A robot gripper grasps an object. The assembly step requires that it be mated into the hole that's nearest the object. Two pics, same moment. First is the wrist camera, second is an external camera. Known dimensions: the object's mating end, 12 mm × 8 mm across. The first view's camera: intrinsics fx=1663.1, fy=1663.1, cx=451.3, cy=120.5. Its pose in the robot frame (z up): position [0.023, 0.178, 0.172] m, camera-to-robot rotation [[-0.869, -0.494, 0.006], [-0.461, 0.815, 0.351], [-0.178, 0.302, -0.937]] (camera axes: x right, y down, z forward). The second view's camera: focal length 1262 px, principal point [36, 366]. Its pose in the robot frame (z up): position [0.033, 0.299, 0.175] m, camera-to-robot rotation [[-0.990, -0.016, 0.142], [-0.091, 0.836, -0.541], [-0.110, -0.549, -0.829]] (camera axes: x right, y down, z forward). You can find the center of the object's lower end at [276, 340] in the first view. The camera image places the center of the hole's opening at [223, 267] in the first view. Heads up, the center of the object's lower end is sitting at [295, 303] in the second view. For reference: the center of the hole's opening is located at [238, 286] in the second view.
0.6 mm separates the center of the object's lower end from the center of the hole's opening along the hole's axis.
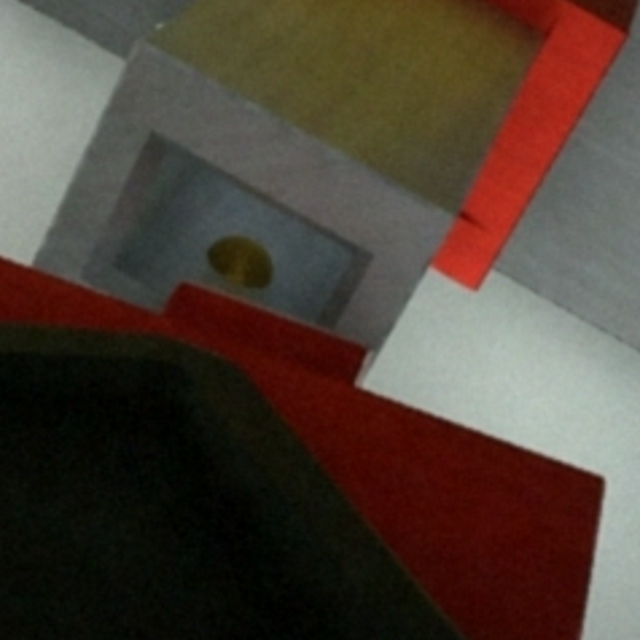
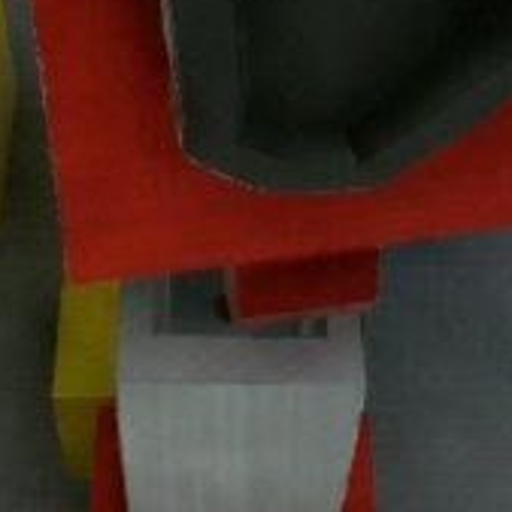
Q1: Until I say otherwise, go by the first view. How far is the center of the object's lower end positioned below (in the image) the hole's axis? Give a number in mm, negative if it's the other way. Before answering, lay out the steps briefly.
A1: Leading end at [276, 340], hole at [223, 267]
Gap along the axis ≈ 0.6 mm
Pushed straight in, it lands at [278, 336]
Its miss has a component of 65.0 px toward the bottom of the picture
Scale that way ≈ 14.77 px/mm
Offset = 65.0 / 14.77 = 4.4 mm
So: 4.4
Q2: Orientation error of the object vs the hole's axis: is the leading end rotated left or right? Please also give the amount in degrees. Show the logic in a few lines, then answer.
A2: Leading end at [276, 340]
10 mm back along its center line: [228, 414]
If it were straight, that would be at [226, 415]
The difference has a component of 2.0 px right
At about 17.08 px/mm, that's 2.0 / 17.08 = 0.1 mm
Its rear end leans asin(0.1 / 10) = 1° that way, so its leading end points left
So: left, 1 deg
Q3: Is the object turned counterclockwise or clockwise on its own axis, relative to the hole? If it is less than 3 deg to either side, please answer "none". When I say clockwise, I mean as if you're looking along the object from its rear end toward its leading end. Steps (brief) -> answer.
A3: Across its leading end, its midline runs from [186, 307] to [366, 373]
Matched to the hole, that would run from [191, 292] to [360, 387]
So it's rolled about 11° counterclockwise
So: counterclockwise
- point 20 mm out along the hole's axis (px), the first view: [103, 418]
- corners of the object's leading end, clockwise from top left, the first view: [196, 270], [378, 336], [354, 409], [175, 344]
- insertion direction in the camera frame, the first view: [0.18, -0.30, 0.94]
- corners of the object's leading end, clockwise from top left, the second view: [223, 288], [355, 270], [369, 318], [234, 336]
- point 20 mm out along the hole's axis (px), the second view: [244, 133]
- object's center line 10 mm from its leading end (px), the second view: [303, 231]
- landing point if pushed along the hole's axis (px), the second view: [295, 307]
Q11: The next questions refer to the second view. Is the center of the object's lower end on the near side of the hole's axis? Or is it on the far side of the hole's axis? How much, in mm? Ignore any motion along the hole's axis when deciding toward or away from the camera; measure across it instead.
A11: near side, 2.0 mm
